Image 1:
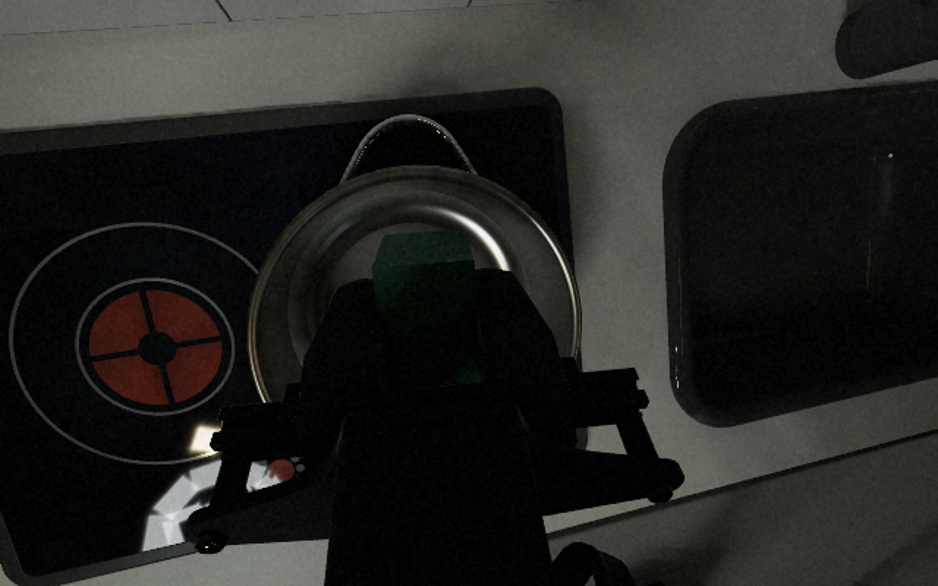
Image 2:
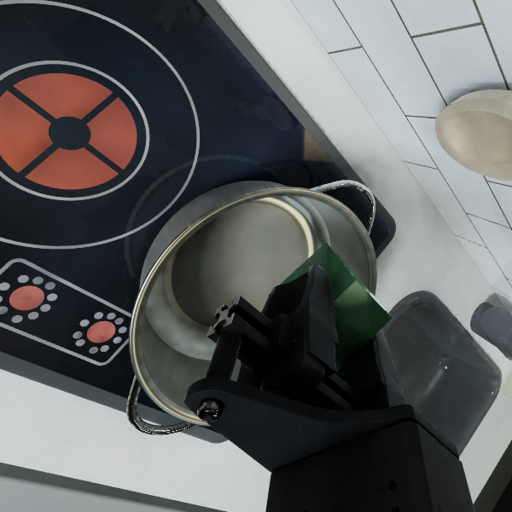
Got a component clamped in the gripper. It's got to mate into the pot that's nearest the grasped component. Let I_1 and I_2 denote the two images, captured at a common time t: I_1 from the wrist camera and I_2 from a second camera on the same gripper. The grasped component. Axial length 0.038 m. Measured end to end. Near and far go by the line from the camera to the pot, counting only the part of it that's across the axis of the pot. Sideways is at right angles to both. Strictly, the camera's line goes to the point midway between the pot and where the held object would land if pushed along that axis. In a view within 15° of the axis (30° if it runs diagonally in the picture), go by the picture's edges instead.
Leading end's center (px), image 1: (427, 283)
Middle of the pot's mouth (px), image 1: (426, 338)
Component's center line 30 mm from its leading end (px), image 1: (428, 317)
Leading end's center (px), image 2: (314, 284)
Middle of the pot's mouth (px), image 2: (276, 310)
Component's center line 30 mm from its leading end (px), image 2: (334, 320)
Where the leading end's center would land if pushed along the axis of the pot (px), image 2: (308, 279)
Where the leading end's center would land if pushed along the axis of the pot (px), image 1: (425, 281)

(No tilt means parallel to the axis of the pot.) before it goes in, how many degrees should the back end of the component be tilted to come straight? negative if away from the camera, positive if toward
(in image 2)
-6.3°

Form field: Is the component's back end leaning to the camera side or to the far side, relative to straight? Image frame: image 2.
The back end leans 6.3° to the camera side.

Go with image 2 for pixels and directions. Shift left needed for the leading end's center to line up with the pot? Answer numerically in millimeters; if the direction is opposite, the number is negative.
20.9

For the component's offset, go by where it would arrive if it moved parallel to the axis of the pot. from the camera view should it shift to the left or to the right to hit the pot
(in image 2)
to the left

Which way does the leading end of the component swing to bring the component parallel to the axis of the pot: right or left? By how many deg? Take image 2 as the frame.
Left, 9.6°
